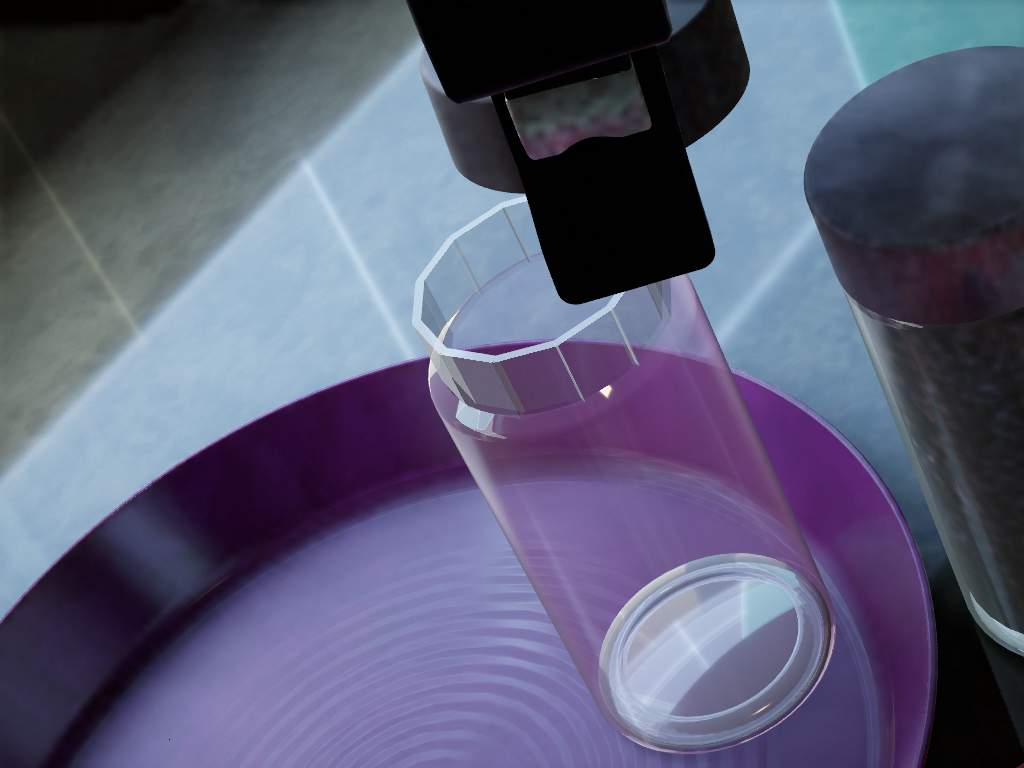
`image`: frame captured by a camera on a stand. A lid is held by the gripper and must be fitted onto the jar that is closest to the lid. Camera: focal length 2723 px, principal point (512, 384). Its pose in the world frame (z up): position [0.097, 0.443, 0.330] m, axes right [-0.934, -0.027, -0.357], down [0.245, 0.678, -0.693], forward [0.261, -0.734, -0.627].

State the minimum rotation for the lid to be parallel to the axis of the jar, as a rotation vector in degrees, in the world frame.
[-9, 3, 0]
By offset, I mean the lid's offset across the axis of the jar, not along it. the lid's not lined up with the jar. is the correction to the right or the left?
to the left
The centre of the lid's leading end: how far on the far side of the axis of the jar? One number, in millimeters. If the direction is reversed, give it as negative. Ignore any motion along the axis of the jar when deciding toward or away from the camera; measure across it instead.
-7
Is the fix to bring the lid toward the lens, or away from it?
Away from the lens, 7 mm.
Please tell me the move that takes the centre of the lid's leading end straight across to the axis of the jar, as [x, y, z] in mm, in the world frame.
[19.8, -1.1, 0.0]
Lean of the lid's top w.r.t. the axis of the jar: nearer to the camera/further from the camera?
further
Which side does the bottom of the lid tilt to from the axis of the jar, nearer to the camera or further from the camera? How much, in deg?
nearer, 8 degrees
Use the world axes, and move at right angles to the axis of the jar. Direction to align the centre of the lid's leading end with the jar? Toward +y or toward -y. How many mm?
-y, 1 mm
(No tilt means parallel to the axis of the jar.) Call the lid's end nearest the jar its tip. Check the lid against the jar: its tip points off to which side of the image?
Left
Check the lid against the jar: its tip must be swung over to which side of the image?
Right
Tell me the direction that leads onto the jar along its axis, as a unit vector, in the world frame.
[0.00, 0.00, -1.00]
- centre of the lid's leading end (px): (599, 109)
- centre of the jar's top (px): (528, 271)
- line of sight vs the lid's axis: 64 degrees
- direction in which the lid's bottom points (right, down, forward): [0.30, 0.80, 0.52]
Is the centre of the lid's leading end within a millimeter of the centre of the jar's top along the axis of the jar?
no
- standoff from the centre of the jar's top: 25 mm
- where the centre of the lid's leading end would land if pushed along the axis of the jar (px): (658, 240)
